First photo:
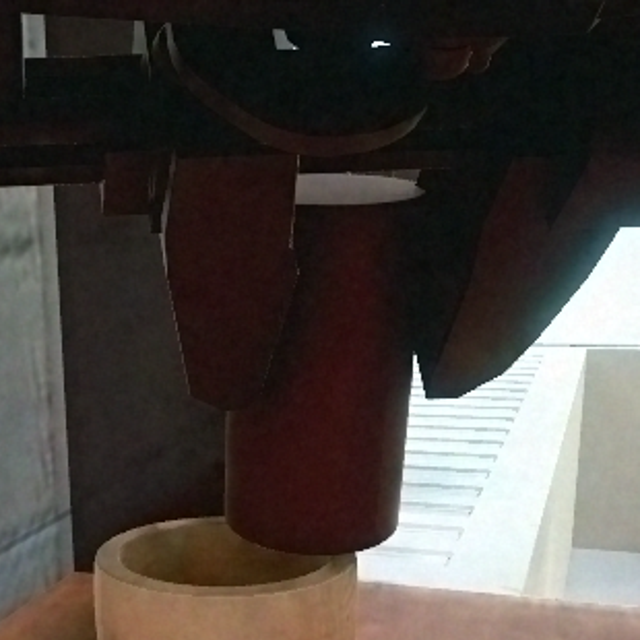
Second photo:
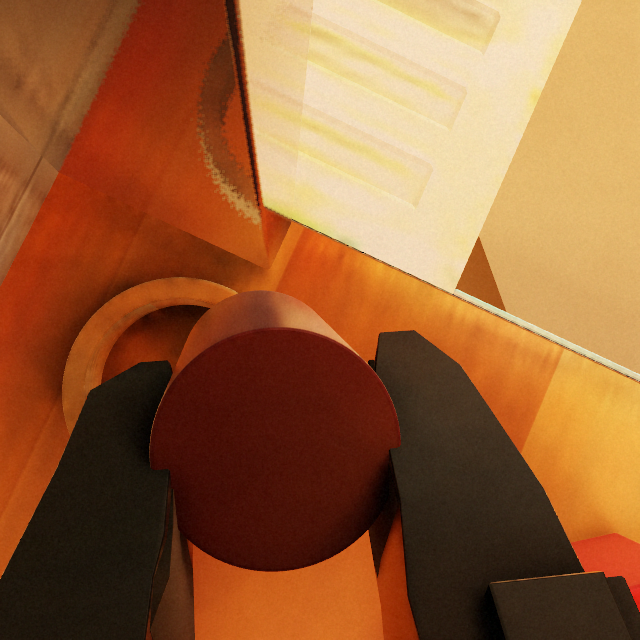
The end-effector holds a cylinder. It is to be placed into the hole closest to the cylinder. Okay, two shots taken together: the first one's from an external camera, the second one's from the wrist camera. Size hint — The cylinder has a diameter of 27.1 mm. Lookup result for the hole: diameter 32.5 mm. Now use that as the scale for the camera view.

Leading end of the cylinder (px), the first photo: (310, 518)
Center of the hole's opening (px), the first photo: (224, 550)
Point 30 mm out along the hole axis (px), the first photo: (221, 358)
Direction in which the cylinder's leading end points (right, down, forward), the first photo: [0.03, 0.90, 0.43]
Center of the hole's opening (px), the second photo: (179, 391)
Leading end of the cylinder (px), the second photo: (260, 368)
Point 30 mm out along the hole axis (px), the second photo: (161, 401)
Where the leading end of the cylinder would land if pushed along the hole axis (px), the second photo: (260, 367)
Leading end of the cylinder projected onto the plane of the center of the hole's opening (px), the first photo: (310, 539)
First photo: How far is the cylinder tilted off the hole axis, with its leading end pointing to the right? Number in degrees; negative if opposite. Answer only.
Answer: -2
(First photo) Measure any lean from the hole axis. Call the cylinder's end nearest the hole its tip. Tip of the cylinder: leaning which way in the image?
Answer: Left
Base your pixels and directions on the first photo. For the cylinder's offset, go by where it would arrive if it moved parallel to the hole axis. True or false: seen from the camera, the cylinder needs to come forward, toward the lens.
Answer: True
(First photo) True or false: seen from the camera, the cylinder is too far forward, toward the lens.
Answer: False
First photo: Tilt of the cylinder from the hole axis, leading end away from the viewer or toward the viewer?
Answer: Away
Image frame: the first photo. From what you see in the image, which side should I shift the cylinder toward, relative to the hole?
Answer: The left
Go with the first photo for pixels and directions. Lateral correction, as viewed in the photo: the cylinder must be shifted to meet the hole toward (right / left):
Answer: Left
